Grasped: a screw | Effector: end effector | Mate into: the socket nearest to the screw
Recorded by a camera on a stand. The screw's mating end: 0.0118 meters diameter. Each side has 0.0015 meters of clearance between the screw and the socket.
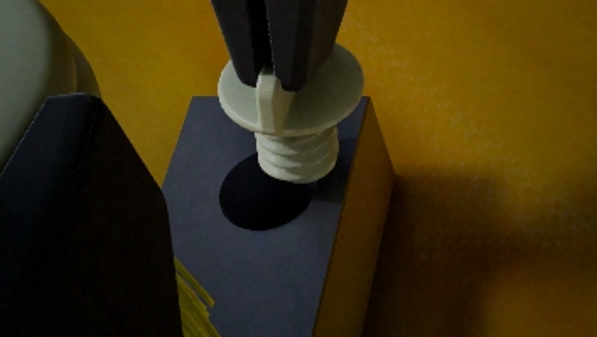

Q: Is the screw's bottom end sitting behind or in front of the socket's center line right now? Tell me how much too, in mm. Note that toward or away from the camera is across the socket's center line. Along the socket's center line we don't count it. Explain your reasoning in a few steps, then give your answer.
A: Leading end at (298, 159), socket at (267, 188)
Gap along the axis ≈ 2.8 mm
Pushed straight in, it lands at (302, 171)
Its miss has a component of 2.2 px away from the viewer
Scale that way ≈ 5.17 px/mm
Offset = 2.2 / 5.17 = 0.4 mm
=> Behind, 0.4 mm
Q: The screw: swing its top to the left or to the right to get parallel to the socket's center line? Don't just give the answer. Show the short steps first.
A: Leading end at (298, 159)
10 mm back along its center line: (292, 109)
If it were straight, that would be at (280, 116)
The difference has a component of 13.9 px to the right
At about 7.13 px/mm, that's 13.9 / 7.13 = 1.9 mm
Its top leans asin(1.9 / 10) = 11° that way, so its leading end points to the left
=> Left
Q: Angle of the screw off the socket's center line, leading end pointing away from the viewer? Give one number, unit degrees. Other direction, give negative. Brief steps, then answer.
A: Leading end at (298, 159)
10 mm back along its center line: (292, 109)
If it were straight, that would be at (280, 116)
The difference has a component of 2.1 px away from the viewer
At about 5.18 px/mm, that's 2.1 / 5.18 = 0.4 mm
Its top leans asin(0.4 / 10) = 2° that way, so its leading end points toward the viewer
=> -2
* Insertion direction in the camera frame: [0.23, 0.66, 0.72]
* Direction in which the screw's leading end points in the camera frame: [0.06, 0.75, 0.66]
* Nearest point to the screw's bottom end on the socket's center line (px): (262, 177)
